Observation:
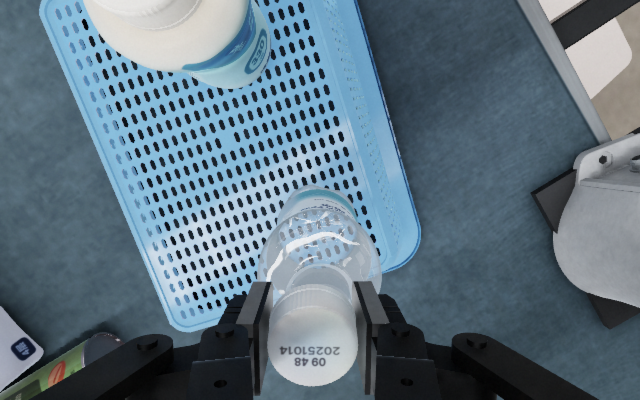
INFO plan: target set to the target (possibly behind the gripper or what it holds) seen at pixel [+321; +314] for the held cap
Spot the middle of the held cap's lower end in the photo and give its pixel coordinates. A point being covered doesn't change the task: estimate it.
[312, 323]
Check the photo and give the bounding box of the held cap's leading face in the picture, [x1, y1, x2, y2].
[269, 283, 356, 361]
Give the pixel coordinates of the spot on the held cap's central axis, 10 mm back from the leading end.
[312, 340]
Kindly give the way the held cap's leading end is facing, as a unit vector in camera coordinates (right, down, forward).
[-0.01, -0.24, 0.97]
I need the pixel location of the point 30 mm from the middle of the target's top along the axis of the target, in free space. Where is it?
[323, 356]
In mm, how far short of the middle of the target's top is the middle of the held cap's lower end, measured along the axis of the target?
14.6 mm
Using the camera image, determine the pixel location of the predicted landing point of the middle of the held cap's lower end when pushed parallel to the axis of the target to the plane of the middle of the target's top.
[312, 306]
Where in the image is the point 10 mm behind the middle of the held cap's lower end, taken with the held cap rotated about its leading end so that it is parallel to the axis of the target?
[312, 338]
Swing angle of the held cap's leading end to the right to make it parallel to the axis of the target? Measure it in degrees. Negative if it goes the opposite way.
0
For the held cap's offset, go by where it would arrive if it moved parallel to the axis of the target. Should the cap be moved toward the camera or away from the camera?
away from the camera
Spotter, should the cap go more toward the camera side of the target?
No
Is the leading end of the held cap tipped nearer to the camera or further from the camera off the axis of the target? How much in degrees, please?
4° nearer
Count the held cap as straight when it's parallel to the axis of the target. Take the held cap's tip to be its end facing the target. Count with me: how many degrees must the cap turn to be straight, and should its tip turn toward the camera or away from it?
4 degrees, away from the camera.
